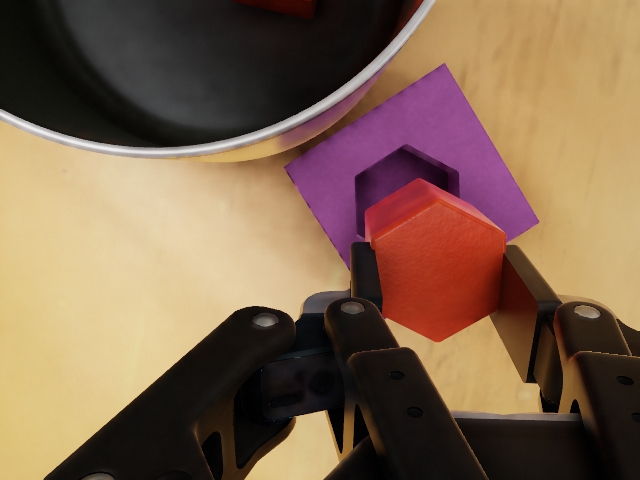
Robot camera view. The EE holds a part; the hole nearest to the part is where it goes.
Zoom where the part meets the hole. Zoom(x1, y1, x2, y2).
zoom(270, 20, 560, 310)
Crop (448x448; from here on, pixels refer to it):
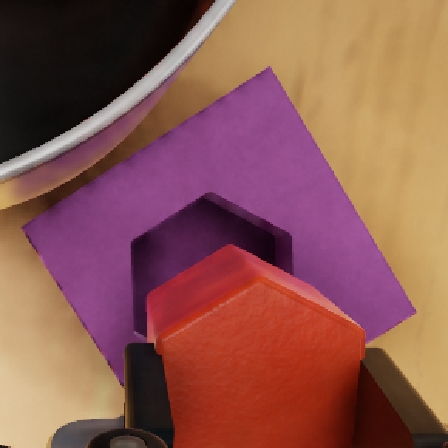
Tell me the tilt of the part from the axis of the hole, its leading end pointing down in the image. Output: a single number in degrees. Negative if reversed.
-9
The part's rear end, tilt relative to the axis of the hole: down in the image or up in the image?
Down
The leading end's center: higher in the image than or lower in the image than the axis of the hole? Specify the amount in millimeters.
Lower, 11.1 mm
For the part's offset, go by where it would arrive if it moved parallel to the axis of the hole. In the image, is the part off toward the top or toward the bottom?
Bottom
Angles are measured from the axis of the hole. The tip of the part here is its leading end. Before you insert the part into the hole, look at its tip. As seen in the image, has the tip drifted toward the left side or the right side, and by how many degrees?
The right side, 2 degrees
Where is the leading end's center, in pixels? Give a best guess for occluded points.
[229, 336]
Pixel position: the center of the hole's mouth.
[212, 284]
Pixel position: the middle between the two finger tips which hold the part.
[251, 388]
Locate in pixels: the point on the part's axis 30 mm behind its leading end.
[251, 376]
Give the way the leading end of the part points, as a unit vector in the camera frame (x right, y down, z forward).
[0.03, -0.25, 0.97]
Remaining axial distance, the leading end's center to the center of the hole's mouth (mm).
Can't tell exactly from nearly end-on: about 3 to 24 mm. A look from the side would help.
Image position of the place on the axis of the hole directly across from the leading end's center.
[220, 286]
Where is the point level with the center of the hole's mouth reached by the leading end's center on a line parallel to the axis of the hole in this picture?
[221, 332]
